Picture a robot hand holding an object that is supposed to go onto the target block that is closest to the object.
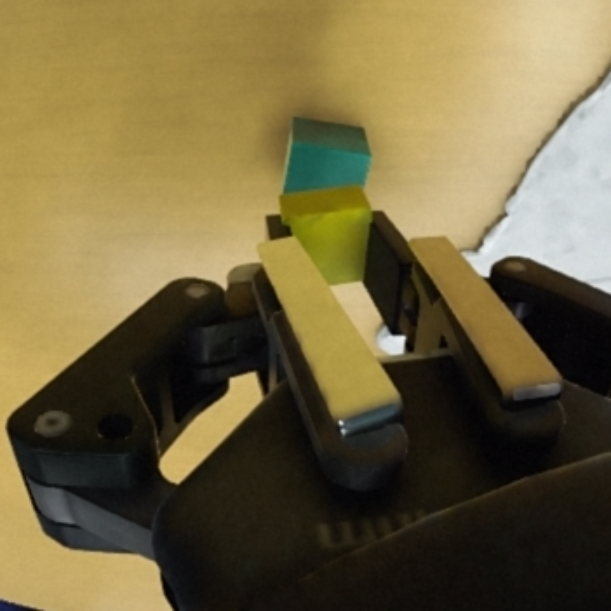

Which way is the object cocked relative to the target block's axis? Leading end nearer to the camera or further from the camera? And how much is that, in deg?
1 degree further

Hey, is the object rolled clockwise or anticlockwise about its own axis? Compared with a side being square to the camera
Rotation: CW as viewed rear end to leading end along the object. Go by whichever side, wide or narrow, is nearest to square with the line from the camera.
Clockwise

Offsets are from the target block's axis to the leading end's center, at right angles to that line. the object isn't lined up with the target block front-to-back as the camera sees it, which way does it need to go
back, away from the camera

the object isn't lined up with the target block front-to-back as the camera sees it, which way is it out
forward, toward the camera

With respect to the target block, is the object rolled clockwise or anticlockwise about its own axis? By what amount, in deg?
14 degrees anticlockwise

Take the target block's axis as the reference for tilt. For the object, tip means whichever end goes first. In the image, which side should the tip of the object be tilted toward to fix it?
Right

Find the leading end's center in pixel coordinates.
[322, 225]

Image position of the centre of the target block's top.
[325, 183]

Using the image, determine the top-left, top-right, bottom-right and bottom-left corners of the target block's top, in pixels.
[291, 142], [372, 155], [356, 221], [279, 209]

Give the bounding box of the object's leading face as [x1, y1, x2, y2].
[277, 183, 362, 264]

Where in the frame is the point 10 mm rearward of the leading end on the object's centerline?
[327, 242]

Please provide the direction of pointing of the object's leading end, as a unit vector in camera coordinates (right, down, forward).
[-0.04, -0.43, 0.90]

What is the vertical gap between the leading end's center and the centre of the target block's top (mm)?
30.8

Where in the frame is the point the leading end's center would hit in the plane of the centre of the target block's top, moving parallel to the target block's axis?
[319, 180]
